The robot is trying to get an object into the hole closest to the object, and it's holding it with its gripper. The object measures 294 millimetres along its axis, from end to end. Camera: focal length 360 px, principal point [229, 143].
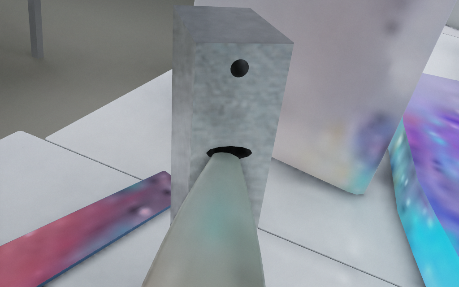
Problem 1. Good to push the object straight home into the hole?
Not yet. Tilt the object's tail end 17° right and 10° to the far side, pivoting on its leading end. Shift the object 1 mm right and 3 mm to the far side. Then slide it straight in.
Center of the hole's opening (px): [229, 153]
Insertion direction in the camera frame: [-0.27, -0.55, 0.79]
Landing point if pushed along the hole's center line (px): [223, 147]
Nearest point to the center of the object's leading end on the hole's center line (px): [233, 160]
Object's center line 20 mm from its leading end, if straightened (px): [250, 207]
